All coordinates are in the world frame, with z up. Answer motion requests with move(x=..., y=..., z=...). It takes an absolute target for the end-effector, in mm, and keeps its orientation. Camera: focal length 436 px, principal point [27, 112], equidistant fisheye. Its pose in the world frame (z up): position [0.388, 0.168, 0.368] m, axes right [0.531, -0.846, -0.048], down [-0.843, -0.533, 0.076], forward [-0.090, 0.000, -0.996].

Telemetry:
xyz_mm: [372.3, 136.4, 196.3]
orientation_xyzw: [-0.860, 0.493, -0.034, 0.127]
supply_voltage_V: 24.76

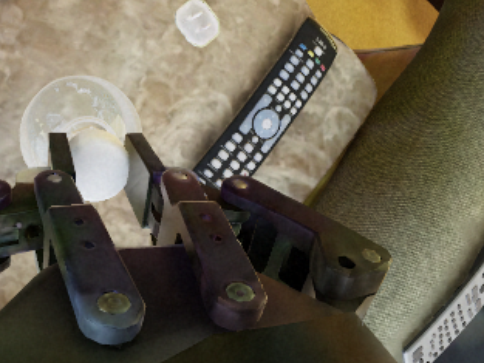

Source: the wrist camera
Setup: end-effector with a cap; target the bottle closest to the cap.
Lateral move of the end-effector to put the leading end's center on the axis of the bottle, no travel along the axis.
move(x=373.9, y=138.2, z=196.3)
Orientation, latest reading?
[-0.860, 0.493, -0.034, 0.127]
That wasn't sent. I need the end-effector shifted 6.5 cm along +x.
move(x=437.3, y=136.4, z=196.3)
